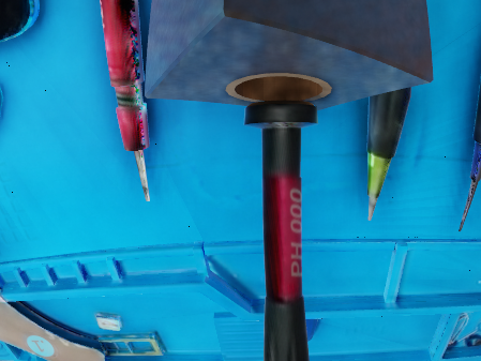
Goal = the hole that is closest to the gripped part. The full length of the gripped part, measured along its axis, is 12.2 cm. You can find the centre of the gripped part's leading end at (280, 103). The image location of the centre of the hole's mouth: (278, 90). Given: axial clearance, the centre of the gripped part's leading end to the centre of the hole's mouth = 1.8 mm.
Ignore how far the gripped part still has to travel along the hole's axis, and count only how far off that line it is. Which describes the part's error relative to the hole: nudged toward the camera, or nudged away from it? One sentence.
It's nudged away from the camera.
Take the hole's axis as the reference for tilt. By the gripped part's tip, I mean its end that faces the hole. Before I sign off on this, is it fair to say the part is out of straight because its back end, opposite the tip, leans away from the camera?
Yes
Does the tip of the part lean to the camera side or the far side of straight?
It leans to the camera side, by 9°.
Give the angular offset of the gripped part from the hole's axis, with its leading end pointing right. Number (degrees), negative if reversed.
-1
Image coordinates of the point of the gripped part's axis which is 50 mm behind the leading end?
(285, 330)
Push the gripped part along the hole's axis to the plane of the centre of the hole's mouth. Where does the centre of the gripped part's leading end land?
(280, 95)
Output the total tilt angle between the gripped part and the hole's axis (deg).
9 degrees
